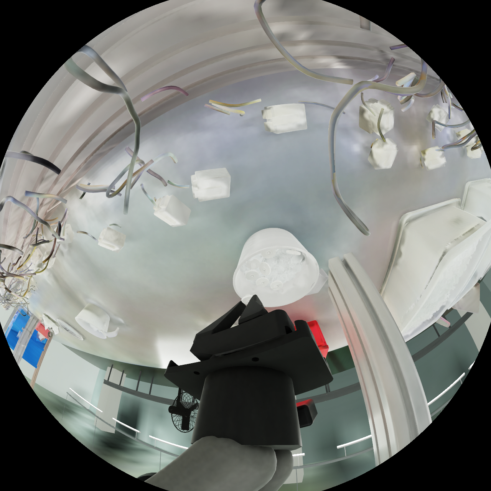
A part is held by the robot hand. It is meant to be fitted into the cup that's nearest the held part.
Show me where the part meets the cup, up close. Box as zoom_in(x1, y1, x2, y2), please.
zoom_in(180, 190, 390, 400)
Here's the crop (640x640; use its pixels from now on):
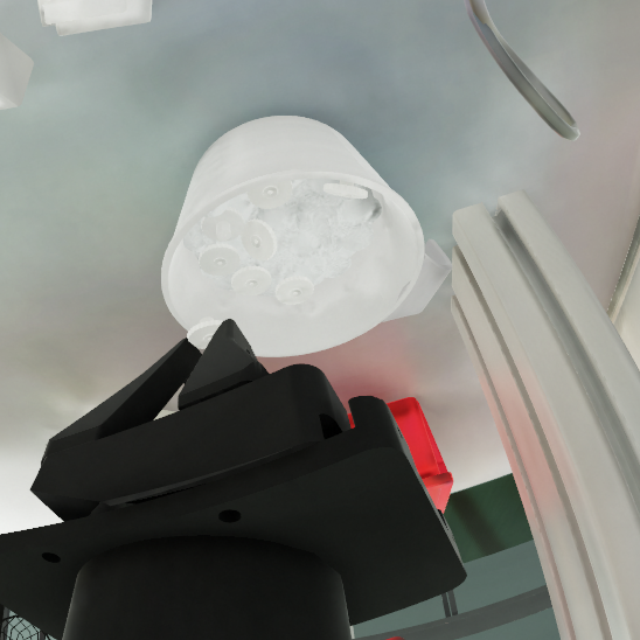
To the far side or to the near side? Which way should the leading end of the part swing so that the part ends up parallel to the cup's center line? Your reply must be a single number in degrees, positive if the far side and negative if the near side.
+6
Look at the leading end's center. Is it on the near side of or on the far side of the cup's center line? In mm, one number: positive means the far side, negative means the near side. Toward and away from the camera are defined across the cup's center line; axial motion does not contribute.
+12
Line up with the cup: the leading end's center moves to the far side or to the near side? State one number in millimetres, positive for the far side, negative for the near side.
-12
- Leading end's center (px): (206, 321)
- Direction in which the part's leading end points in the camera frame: [-0.18, -0.64, 0.75]
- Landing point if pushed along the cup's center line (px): (206, 313)
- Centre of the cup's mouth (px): (296, 281)
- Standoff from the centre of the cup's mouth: 4 mm
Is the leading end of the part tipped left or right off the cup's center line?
Left
